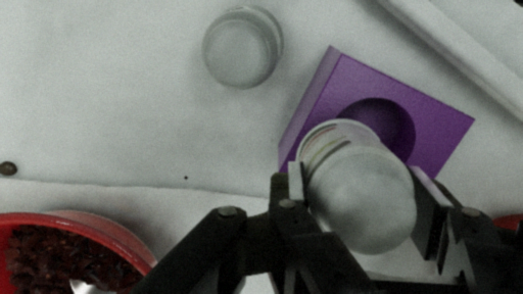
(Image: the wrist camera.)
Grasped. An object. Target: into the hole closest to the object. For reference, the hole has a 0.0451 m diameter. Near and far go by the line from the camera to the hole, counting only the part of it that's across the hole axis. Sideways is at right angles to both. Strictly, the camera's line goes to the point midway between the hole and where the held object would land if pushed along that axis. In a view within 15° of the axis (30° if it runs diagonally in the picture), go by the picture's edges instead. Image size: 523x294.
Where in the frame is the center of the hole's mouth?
[371, 140]
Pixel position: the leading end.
[339, 161]
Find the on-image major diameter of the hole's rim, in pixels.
90 px
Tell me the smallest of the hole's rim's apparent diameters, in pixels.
80 px
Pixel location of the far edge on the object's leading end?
[360, 197]
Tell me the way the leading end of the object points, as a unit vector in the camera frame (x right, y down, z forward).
[0.04, -0.22, 0.97]
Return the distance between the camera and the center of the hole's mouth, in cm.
20.9 cm
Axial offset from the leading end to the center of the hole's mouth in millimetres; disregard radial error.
11.8 mm
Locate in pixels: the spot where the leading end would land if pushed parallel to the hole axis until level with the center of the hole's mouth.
[336, 153]
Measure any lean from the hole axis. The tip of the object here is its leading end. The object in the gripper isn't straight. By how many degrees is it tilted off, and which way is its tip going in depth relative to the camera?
5.8°, tip away from the camera
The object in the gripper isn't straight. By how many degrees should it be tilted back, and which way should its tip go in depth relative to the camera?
5.8°, tip toward the camera
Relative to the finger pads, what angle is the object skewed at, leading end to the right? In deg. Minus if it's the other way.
-0.1
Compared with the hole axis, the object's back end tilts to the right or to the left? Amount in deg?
Right, 3.3°
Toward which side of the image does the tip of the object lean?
Left
